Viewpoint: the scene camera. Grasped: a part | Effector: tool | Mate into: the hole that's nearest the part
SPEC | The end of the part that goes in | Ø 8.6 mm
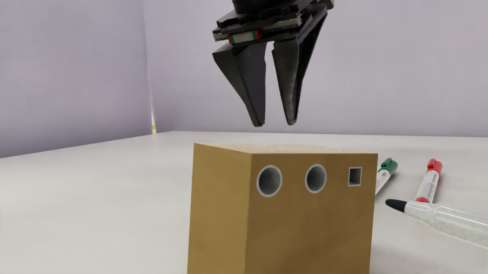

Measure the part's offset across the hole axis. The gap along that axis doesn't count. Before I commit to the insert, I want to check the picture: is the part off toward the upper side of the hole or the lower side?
It's off toward the lower side in the picture.
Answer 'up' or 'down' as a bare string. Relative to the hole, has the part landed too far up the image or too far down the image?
down
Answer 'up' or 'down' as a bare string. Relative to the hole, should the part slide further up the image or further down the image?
up
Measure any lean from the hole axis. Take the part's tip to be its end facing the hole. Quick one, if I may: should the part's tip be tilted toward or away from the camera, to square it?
Away
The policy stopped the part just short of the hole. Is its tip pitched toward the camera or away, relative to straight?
Its tip is pitched toward the camera.
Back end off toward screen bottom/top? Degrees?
Toward screen bottom, 2.4°
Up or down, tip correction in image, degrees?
Down 2.4°
